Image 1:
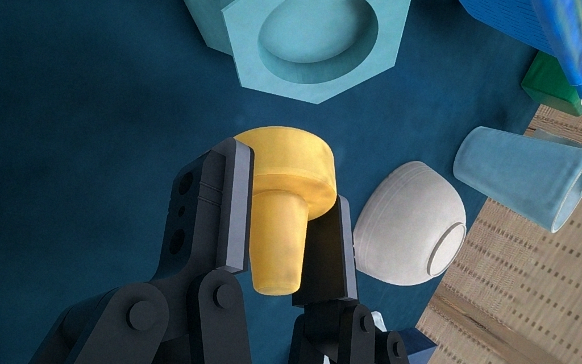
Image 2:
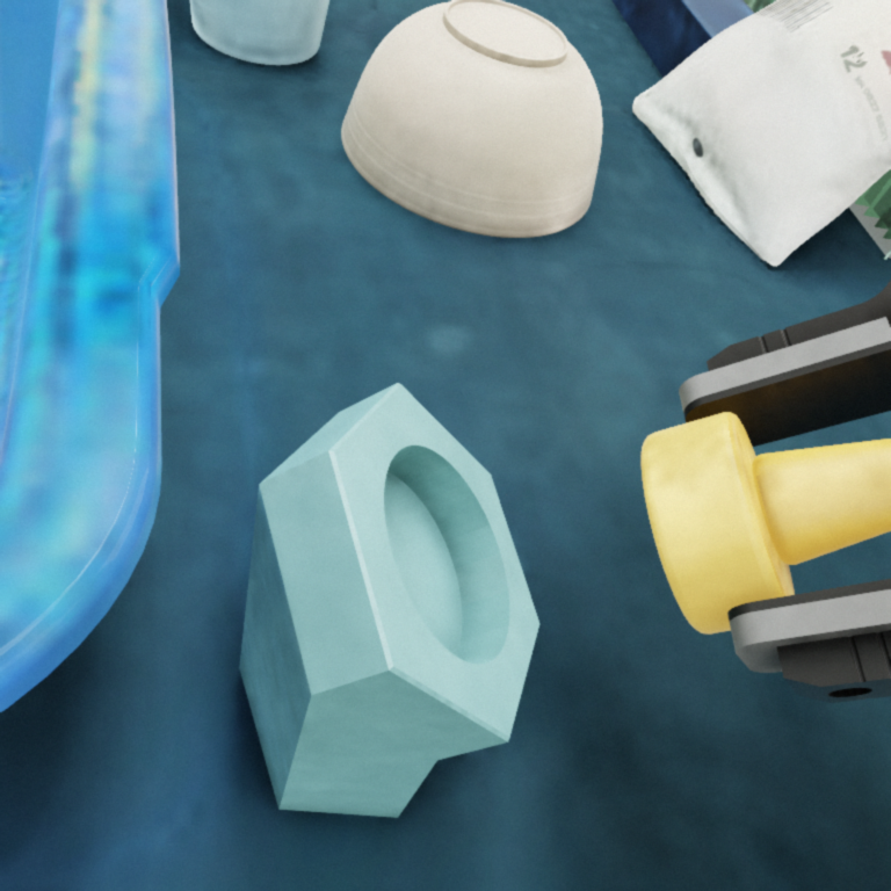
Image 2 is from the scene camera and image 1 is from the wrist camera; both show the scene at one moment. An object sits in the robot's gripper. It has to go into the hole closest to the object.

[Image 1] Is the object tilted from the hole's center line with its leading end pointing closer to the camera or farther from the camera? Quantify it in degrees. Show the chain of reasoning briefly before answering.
Leading end at [276, 158]
30 mm back along its center line: [276, 241]
If it were straight, that would be at [286, 241]
The difference has a component of 1.6 px closer to the camera
At about 1.09 px/mm, that's 1.6 / 1.09 = 1.5 mm
Its tail end leans asin(1.5 / 30) = 3° that way, so its leading end points farther from the camera
Final answer: 3° farther

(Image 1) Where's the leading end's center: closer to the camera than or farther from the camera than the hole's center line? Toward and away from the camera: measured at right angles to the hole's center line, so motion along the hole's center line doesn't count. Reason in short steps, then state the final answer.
Image 1: leading end at [276, 158], hole at [317, 42]
Image 2: leading end at [673, 532], hole at [452, 550]
Let g be the gap along the axis, d the offset away from image 1's camera, and s the offset to the right in image 1
s ≈ -20.4 mm
In image 1 it looks 33.3 mm out along the axis: 0.7 g + 0.71 d + 0.07 s = 33.3
In image 2 it looks 40.6 mm out along the axis: 0.9 g + 0.4 d - 0.19 s = 40.6
Solving: g = 33.9 mm, d = 15.5 mm
Final answer: Farther
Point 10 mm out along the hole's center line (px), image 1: [322, 64]
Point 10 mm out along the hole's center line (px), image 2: [499, 532]
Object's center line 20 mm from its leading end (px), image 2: [782, 507]
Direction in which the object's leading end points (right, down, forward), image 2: [-0.87, 0.27, 0.42]
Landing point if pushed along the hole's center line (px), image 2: [517, 586]
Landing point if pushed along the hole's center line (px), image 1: [267, 82]
